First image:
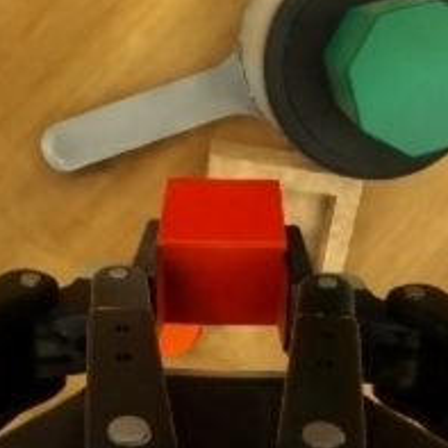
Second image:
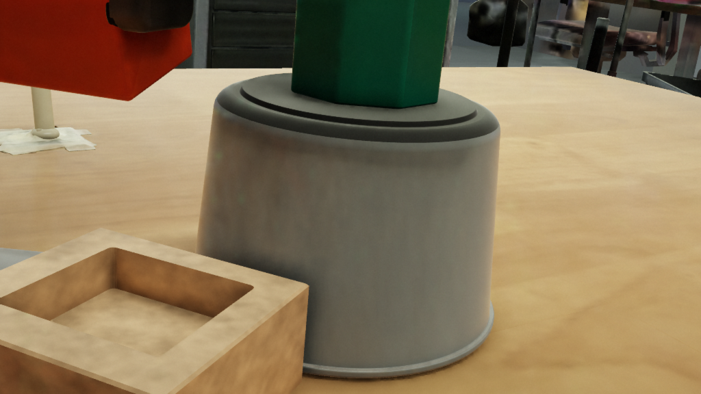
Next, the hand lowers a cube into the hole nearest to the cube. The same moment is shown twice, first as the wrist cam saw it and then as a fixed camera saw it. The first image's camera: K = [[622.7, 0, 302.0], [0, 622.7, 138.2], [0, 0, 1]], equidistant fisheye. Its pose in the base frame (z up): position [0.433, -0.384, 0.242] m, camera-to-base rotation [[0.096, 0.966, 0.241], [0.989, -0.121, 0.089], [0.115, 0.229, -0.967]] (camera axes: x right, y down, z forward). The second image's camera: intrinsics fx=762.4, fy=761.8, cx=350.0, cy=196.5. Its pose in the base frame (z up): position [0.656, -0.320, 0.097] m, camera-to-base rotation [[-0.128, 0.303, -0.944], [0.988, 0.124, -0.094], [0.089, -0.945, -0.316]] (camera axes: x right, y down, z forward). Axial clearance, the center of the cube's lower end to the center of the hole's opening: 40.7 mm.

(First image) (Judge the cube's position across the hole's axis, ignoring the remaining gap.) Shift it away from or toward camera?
Away
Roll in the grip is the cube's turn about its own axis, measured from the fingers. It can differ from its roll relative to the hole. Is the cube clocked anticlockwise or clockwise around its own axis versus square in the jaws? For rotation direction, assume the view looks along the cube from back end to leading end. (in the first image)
anticlockwise
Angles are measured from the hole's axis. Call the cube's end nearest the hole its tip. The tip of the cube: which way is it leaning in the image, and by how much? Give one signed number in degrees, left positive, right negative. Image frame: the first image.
-2°
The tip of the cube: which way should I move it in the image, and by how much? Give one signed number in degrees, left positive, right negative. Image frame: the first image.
2°
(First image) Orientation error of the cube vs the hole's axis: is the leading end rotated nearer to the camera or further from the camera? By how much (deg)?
nearer, 13°
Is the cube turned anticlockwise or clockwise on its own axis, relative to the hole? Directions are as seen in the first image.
anticlockwise
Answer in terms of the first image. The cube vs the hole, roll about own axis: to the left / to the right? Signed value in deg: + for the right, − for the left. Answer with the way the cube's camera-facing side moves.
-8
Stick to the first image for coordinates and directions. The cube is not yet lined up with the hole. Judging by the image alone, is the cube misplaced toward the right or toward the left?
Toward the left
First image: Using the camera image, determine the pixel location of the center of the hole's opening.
(278, 231)
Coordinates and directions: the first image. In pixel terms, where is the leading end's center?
(223, 217)
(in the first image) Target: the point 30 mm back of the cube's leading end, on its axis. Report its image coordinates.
(222, 280)
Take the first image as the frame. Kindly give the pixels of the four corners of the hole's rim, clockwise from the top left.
(234, 180), (338, 195), (320, 277), (220, 265)
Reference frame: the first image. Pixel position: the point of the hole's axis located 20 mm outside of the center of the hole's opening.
(283, 252)
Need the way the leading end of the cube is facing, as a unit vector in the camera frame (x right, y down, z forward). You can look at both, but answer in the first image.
[-0.10, -0.44, 0.89]
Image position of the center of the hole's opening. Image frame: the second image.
(132, 293)
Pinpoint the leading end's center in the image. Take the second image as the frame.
(96, 69)
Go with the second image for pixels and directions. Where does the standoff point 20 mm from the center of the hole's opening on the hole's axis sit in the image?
(131, 201)
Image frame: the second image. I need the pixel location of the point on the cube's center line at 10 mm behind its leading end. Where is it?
(89, 24)
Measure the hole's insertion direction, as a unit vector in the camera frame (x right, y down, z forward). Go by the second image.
[-0.09, 0.94, 0.32]
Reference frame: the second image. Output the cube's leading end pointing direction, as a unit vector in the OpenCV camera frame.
[-0.02, 0.86, 0.51]
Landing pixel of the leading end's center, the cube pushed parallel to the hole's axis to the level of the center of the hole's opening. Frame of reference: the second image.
(99, 241)
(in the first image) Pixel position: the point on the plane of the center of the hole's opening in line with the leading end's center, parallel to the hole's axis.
(223, 178)
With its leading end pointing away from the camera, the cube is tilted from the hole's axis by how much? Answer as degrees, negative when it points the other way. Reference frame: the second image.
11
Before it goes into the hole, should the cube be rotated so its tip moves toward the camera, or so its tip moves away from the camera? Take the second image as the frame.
It should be rotated so its tip moves toward the camera.
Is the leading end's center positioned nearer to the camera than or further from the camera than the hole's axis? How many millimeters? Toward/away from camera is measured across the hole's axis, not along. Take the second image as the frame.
further, 28.3 mm
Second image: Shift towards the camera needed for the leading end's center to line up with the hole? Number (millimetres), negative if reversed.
28.3
